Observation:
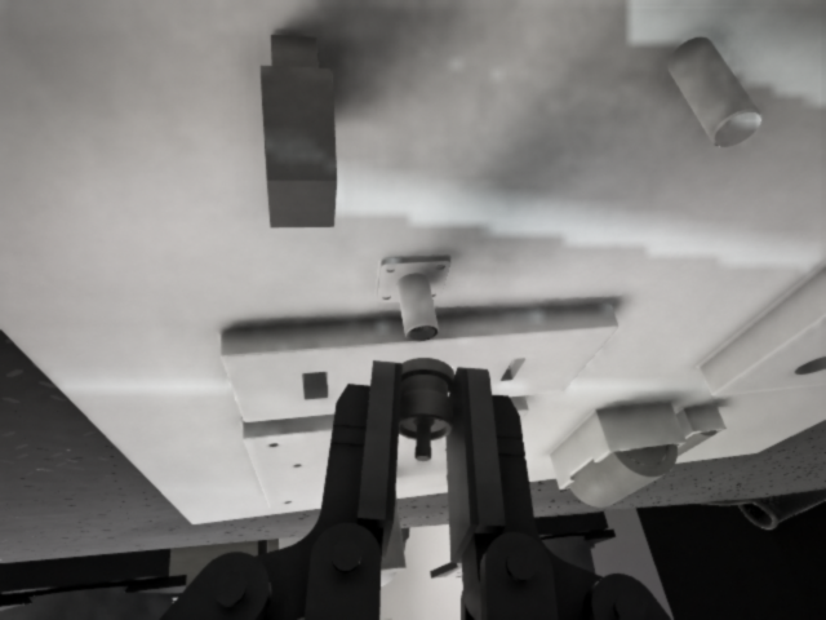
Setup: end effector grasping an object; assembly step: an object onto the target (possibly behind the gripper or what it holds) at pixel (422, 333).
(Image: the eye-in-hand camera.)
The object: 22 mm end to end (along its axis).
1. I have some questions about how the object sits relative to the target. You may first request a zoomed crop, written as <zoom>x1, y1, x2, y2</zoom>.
<zoom>320, 260, 540, 480</zoom>
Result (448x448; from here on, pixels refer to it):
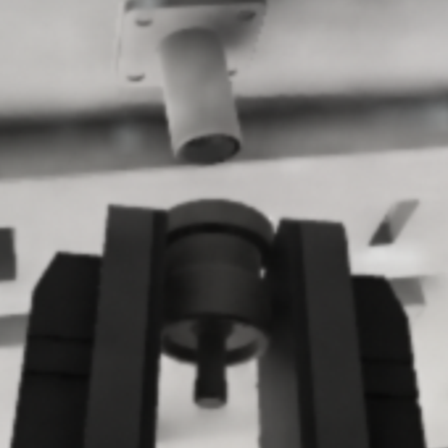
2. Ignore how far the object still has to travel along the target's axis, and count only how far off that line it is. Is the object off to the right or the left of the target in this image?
The left
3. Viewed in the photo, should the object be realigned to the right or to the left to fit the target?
Right
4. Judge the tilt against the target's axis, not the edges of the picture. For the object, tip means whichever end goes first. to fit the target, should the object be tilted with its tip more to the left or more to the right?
left
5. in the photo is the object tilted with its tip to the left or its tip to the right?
right
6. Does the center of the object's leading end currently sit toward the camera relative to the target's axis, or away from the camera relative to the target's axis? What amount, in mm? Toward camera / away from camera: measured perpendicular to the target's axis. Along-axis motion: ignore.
away, 6.8 mm
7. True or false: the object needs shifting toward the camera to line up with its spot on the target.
True
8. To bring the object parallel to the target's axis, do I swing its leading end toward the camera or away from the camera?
toward
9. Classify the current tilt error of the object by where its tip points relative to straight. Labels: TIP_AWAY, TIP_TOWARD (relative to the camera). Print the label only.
TIP_AWAY
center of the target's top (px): [208, 150]
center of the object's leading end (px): [213, 229]
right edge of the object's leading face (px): [274, 227]
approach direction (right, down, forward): [-0.15, -0.85, 0.51]
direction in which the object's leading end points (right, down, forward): [0.03, -0.79, 0.61]
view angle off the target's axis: 62°
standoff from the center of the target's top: 7.2 mm
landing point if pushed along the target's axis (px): [204, 177]
